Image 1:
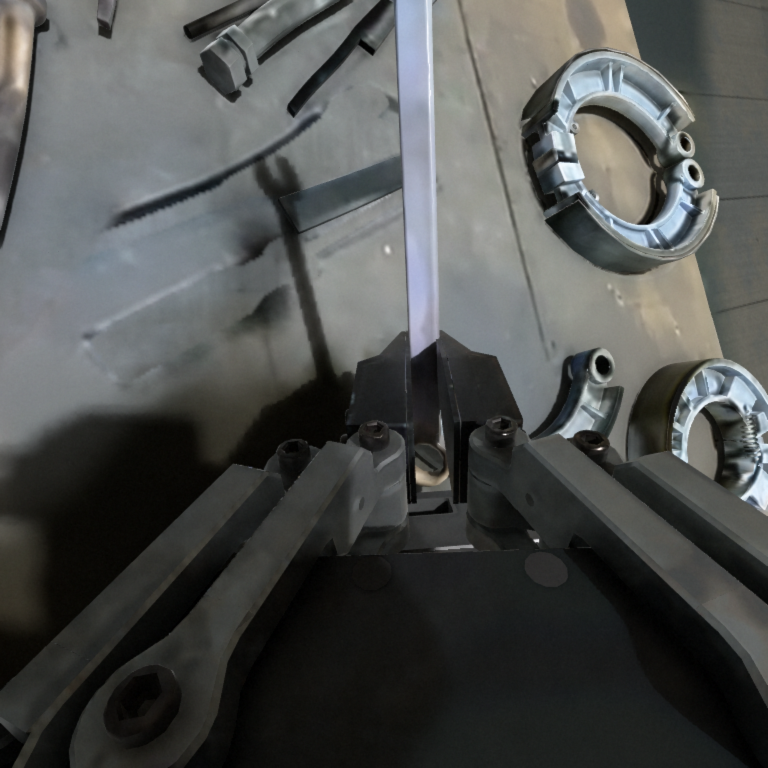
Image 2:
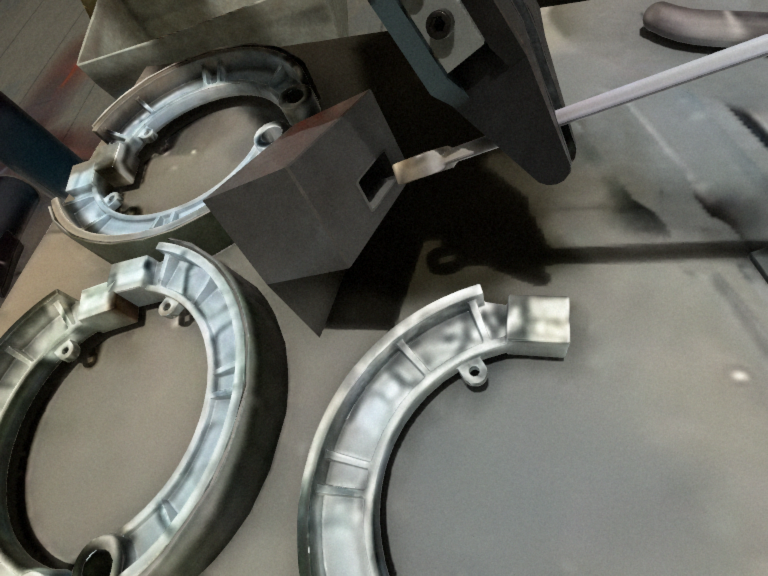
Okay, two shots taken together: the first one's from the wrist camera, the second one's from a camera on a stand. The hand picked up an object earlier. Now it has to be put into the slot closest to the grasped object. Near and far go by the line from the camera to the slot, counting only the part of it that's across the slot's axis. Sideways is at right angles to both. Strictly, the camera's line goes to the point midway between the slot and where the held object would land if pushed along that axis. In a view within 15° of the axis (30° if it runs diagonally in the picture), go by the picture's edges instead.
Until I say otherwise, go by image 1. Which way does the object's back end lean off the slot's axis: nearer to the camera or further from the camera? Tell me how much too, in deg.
nearer, 1°
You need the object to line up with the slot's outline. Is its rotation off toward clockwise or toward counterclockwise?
It's off toward clockwise.
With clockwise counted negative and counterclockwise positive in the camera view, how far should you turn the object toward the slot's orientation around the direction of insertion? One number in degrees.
+21°
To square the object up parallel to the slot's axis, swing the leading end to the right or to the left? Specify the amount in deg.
0°
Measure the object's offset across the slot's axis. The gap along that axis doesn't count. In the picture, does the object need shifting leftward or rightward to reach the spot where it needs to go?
It needs shifting leftward.
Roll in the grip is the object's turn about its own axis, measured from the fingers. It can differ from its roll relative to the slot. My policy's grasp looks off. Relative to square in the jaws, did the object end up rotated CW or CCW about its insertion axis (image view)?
CW
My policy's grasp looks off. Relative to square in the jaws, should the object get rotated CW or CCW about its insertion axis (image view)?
CCW
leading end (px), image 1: (426, 482)
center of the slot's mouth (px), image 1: (419, 507)
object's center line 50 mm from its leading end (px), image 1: (422, 321)
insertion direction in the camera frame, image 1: [0.05, 0.96, 0.26]
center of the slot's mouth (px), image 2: (378, 179)
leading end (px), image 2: (399, 174)
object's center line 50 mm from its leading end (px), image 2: (581, 110)
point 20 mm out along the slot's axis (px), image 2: (436, 160)
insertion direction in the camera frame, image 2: [-0.81, 0.13, 0.57]
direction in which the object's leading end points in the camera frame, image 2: [-0.80, 0.14, 0.58]
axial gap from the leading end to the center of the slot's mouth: 8.7 mm
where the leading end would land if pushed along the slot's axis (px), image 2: (375, 182)
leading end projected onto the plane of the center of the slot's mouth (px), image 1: (427, 507)
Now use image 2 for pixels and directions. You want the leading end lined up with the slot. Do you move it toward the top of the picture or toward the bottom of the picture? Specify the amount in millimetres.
up, 0.5 mm
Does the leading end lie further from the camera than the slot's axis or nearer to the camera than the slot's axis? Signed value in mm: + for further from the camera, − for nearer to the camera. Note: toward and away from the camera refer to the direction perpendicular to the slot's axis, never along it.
-2.5
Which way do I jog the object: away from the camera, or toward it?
away
